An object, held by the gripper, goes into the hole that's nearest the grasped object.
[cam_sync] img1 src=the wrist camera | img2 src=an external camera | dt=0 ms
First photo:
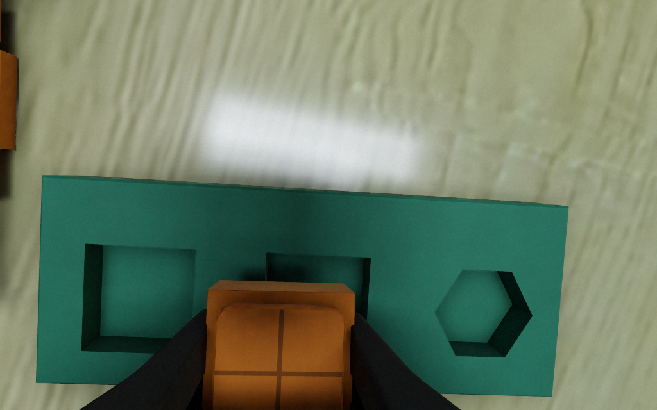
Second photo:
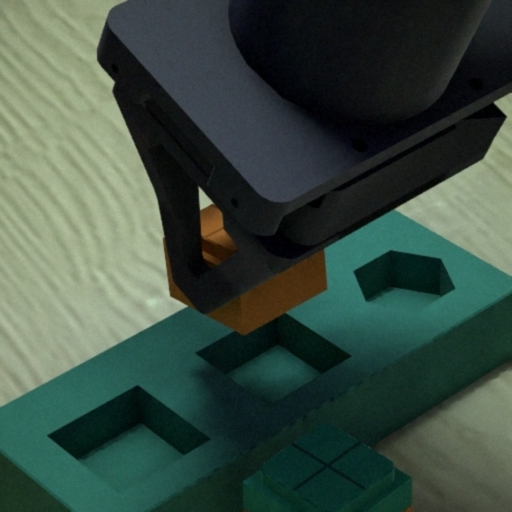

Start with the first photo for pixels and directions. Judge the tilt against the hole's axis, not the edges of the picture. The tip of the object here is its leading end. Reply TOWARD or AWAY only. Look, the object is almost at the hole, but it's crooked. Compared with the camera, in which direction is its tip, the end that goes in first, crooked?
AWAY

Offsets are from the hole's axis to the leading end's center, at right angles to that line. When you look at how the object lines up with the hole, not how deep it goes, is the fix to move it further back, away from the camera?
No

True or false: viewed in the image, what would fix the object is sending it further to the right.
True

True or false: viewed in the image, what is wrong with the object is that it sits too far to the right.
False

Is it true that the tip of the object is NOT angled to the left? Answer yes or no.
no

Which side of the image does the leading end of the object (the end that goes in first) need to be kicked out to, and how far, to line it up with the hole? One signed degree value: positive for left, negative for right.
-2°
